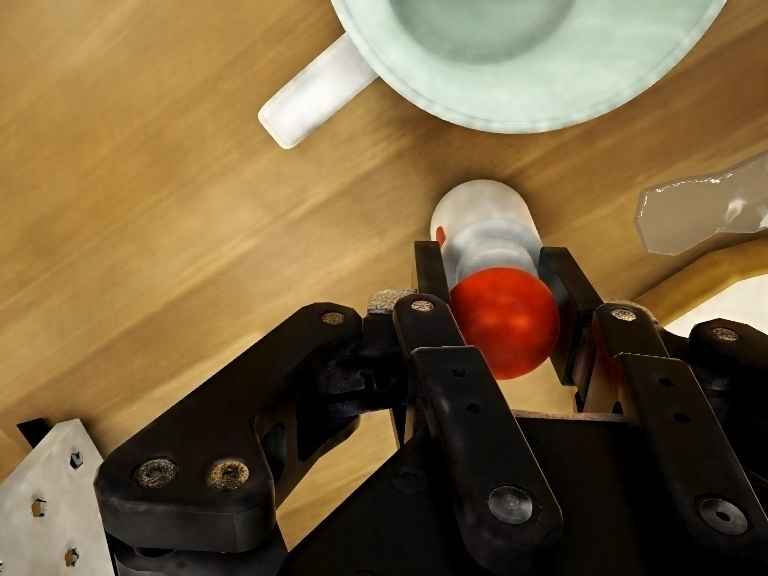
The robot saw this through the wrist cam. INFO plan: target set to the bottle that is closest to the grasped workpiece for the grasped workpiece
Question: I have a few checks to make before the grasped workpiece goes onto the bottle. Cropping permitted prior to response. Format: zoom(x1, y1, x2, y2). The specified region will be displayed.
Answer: zoom(420, 170, 620, 370)
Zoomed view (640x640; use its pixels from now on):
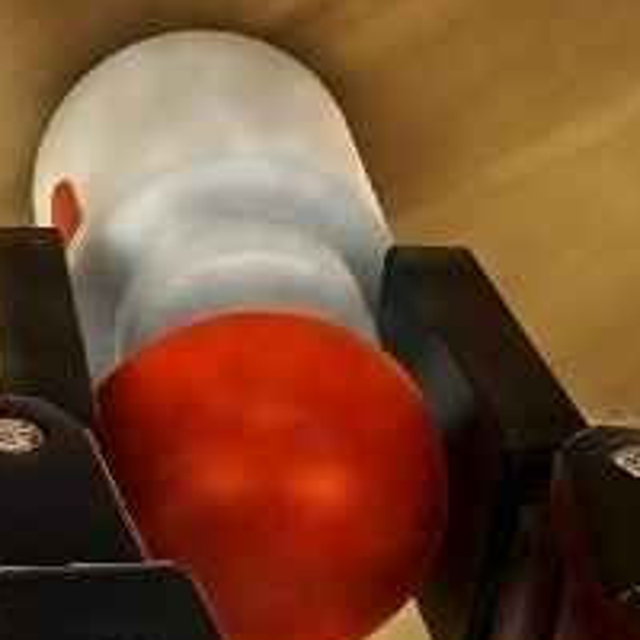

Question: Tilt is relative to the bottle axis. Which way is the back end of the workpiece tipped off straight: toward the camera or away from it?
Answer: The back end is tipped away from the camera.

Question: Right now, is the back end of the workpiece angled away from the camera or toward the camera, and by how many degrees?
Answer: Away from the camera, 3 degrees

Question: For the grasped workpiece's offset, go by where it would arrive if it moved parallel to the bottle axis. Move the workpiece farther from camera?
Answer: No

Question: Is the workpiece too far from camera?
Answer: Yes
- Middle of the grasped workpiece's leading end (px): x=247, y=476
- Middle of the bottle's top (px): x=251, y=375
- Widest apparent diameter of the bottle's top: 268 px
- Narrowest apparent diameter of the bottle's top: 236 px
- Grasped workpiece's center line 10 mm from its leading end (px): x=268, y=542
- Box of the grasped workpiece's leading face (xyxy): [60, 307, 436, 630]
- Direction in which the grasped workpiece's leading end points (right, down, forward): [0.01, -0.45, 0.89]
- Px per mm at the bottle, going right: 12.0
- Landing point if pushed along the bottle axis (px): x=229, y=412
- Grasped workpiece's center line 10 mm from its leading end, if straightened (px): x=263, y=537
